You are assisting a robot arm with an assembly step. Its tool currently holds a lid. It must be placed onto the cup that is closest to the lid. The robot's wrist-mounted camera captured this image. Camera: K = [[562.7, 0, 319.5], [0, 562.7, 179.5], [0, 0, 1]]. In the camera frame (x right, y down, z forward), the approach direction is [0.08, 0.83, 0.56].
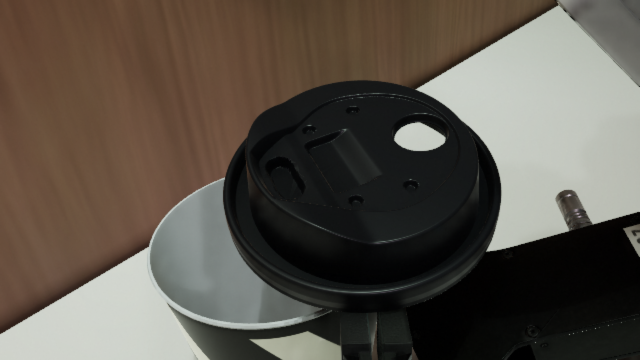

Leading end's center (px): [359, 194]
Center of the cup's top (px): [270, 231]
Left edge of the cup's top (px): [147, 244]
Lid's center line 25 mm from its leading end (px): [358, 139]
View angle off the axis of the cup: 52°
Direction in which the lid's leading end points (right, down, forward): [0.07, 0.68, 0.73]
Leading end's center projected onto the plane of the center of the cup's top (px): [361, 233]
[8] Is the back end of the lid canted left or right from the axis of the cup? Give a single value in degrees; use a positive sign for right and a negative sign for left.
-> -1
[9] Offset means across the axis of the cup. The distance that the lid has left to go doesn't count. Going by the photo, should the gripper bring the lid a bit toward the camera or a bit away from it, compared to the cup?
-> A bit away from the camera, 6.1 mm.
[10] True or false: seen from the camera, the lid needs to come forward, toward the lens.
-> False
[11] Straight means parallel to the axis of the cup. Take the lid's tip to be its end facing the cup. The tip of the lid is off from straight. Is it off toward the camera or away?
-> away
